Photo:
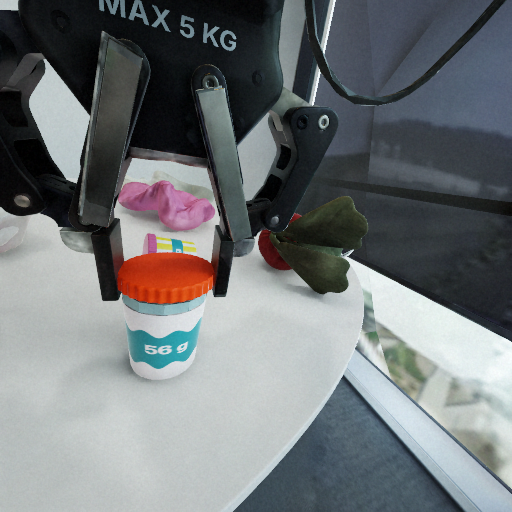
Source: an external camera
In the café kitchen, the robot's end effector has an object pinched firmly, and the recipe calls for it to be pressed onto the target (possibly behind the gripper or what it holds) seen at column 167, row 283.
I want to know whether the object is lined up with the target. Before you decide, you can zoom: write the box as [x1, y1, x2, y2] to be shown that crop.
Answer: [70, 170, 250, 350]
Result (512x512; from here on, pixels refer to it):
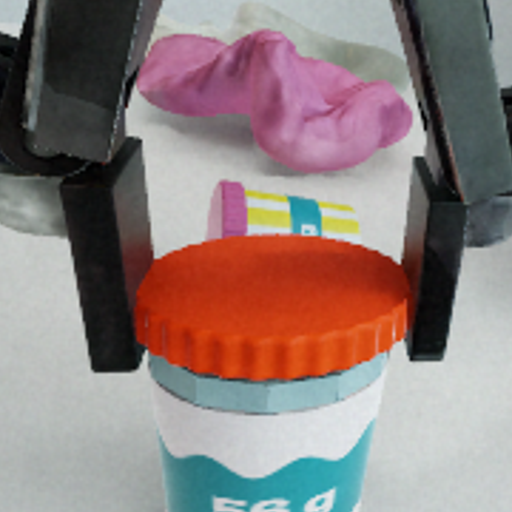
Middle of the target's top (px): (276, 321)
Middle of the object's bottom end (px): (281, 312)
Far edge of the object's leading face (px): (283, 263)
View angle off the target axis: 62°
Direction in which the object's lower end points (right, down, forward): [-0.13, 0.94, 0.33]
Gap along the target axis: 1.7 mm
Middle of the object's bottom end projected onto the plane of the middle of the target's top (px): (281, 320)
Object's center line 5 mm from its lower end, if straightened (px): (282, 290)
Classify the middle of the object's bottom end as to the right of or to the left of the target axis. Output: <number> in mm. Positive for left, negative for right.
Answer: -0.9
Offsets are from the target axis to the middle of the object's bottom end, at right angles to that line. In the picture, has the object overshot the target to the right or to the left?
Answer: It has overshot to the right.
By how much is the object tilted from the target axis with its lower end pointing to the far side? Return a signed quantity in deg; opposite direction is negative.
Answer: -1
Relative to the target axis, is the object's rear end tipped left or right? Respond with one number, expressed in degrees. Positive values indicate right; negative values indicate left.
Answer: -1
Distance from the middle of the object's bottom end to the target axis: 1.1 mm
